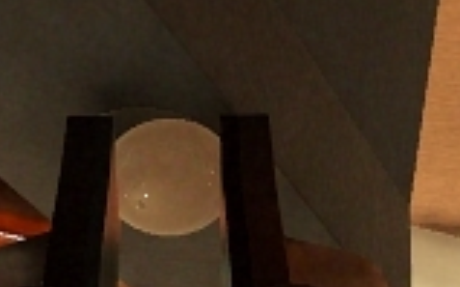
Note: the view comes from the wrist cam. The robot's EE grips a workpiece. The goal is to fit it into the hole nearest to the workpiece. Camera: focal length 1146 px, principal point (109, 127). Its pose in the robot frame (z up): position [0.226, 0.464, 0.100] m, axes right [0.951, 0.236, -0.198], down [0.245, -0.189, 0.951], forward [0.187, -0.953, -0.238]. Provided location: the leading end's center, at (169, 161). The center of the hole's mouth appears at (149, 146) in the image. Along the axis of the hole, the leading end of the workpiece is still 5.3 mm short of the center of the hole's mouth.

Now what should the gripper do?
Swing the workpiece's tail end 2° left and 23° away from the camera, pivoting on its leading end. Move the workpiece 3.3 mm left and 5.2 mm away from the camera. Then guide it straight in.
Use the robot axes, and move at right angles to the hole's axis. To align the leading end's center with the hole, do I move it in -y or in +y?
-y
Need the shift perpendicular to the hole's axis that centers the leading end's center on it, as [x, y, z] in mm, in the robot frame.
[-1.8, -5.6, 1.8]
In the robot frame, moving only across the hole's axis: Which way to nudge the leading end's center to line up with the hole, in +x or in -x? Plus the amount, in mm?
1.8 mm -x
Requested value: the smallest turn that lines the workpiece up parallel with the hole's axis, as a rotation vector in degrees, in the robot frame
[22, 4, -1]
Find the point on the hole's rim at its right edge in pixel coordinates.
(221, 154)
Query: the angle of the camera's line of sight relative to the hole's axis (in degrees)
60
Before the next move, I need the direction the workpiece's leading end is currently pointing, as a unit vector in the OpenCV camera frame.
[0.06, -0.59, 0.81]
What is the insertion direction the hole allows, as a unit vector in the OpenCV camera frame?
[0.12, -0.85, 0.52]
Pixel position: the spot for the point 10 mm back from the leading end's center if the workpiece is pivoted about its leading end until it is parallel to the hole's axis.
(163, 220)
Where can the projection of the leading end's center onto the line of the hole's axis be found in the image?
(145, 175)
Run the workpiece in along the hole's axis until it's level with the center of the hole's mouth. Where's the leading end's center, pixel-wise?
(172, 131)
